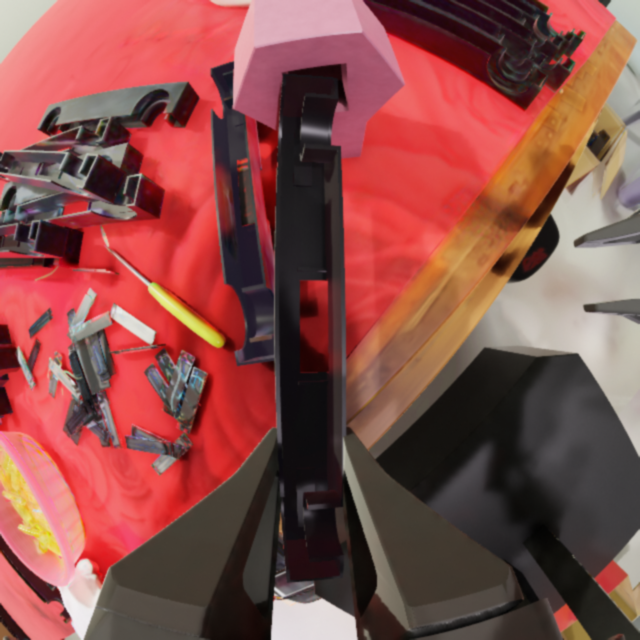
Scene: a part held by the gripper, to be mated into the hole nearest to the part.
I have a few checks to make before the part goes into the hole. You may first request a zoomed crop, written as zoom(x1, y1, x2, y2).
zoom(150, 0, 490, 340)
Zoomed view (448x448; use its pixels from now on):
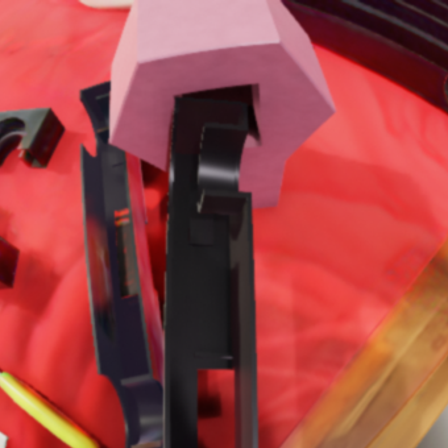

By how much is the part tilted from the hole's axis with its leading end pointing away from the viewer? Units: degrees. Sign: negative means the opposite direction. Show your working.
Leading end at (205, 128)
50 mm back along its center line: (204, 262)
If it were straight, that would be at (222, 261)
The difference has a component of 1.3 px toward the viewer
At about 1.4 px/mm, that's 1.3 / 1.4 = 0.9 mm
Its back end leans asin(0.9 / 50) = 1° that way, so its leading end points away from the viewer
Final answer: 1

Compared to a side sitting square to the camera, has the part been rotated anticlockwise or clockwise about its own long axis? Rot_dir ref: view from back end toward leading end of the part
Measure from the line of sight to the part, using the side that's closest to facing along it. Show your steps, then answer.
Across its leading end, its midline runs from (172, 127) to (238, 131)
Square to the camera, that would run from (172, 129) to (238, 129)
So it's rolled about 6° clockwise
Final answer: Clockwise

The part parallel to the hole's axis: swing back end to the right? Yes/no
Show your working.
Leading end at (205, 128)
50 mm back along its center line: (204, 262)
If it were straight, that would be at (222, 261)
The difference has a component of 17.7 px to the left
At about 3.61 px/mm, that's 17.7 / 3.61 = 4.9 mm
Its back end leans asin(4.9 / 50) = 6° that way, so its leading end points to the right
Final answer: Yes

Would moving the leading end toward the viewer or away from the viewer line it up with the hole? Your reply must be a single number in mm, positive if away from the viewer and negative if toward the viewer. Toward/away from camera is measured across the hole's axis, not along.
0.6

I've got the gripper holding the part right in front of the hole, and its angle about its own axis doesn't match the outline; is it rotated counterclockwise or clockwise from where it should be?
It's rotated 14° clockwise from where it should be.

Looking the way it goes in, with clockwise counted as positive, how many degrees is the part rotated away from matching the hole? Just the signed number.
+14

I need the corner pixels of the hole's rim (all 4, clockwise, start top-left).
(173, 95), (258, 83), (261, 146), (191, 155)

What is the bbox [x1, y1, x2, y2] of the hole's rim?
[173, 83, 261, 155]

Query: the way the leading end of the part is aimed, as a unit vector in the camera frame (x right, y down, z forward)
[-0.01, -1.00, 0.03]

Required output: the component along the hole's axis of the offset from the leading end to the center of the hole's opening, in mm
2.7 mm

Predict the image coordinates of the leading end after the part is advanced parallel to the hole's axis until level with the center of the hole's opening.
(204, 123)
